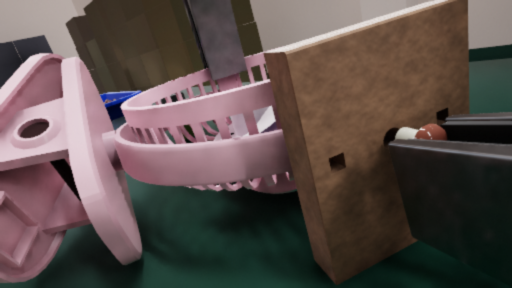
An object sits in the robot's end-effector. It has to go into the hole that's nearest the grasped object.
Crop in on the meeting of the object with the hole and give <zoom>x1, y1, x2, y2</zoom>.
<zoom>320, 90, 420, 190</zoom>
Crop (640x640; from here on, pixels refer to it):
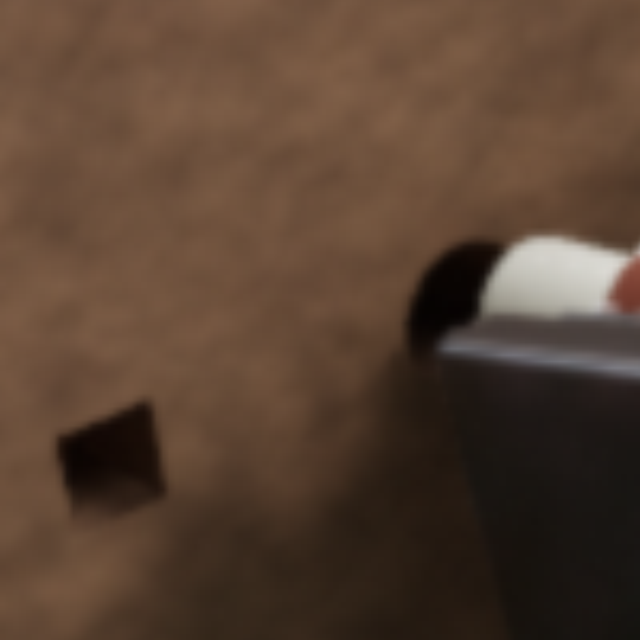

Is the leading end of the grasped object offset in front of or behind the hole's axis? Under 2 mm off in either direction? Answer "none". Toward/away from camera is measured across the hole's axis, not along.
none

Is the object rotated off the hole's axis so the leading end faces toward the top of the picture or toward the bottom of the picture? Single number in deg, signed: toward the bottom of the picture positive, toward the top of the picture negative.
0
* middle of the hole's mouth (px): (466, 313)
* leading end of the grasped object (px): (533, 303)
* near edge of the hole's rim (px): (411, 296)
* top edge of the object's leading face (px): (558, 238)
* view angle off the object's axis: 48 deg
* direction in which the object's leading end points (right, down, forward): [-0.35, -0.25, 0.90]
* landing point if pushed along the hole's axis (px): (468, 284)
